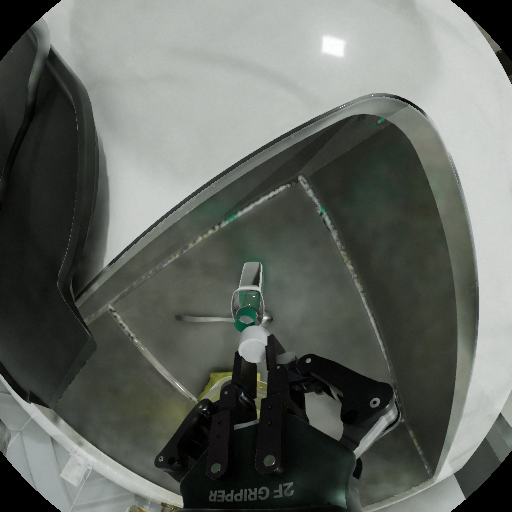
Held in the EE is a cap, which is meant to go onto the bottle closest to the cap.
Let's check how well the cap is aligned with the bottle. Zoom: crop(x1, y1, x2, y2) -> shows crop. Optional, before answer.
crop(210, 270, 310, 370)
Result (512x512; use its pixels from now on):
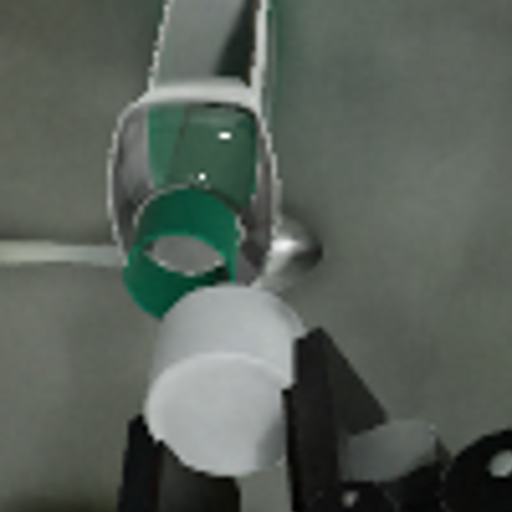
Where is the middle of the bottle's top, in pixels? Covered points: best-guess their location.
(179, 278)
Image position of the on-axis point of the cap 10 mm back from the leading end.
(228, 384)
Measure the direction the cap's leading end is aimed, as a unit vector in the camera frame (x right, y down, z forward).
[0.05, -0.25, 0.97]
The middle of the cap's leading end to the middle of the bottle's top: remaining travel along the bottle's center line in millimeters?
28.6 mm
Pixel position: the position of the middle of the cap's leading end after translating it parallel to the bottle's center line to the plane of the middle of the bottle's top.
(241, 249)
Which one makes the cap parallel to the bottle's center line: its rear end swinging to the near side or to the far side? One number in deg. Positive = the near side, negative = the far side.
-1
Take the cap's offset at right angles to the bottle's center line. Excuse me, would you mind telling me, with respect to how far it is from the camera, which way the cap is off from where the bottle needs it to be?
Too near the camera
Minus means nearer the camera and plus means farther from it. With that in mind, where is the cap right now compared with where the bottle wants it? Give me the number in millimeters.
-8.0 mm
